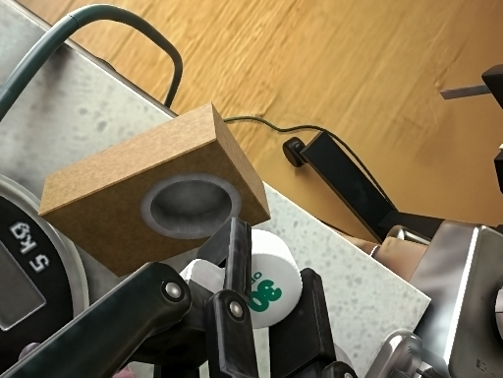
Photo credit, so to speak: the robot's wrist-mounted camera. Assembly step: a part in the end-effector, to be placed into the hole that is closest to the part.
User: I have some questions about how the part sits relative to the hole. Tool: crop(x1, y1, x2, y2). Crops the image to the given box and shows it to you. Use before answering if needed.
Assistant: crop(50, 78, 350, 378)
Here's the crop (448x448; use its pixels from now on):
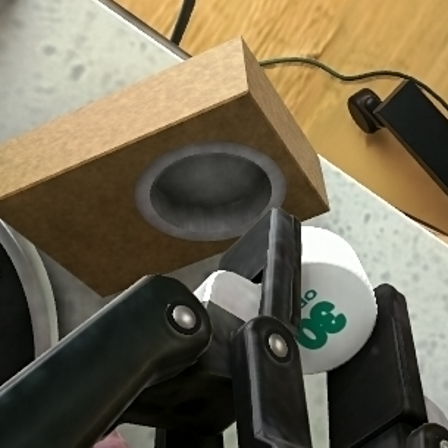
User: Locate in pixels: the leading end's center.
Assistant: (299, 283)
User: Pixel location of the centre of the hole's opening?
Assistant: (211, 194)
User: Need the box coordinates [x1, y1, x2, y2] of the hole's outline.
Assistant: [150, 152, 271, 232]
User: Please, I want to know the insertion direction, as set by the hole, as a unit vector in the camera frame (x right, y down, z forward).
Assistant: [-0.13, -0.73, 0.68]
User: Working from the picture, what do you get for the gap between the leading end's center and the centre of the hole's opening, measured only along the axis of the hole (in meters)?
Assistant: 0.0329
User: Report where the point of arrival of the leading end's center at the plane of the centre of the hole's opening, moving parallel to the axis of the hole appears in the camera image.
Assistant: (283, 181)
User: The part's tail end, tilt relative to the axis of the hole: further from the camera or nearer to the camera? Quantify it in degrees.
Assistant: 25.5° nearer
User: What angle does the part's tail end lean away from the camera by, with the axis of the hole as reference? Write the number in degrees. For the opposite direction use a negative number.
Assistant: -25.5
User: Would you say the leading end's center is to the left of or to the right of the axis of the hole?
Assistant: Right
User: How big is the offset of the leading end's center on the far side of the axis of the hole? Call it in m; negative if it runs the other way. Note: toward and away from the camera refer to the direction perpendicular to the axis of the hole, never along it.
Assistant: -0.0023
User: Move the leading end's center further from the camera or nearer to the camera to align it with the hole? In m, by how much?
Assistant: 0.0023 m further
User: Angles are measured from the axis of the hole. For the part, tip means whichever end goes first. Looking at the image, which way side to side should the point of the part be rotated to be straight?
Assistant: Right
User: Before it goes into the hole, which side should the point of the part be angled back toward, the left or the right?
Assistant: It should be angled back toward the right.
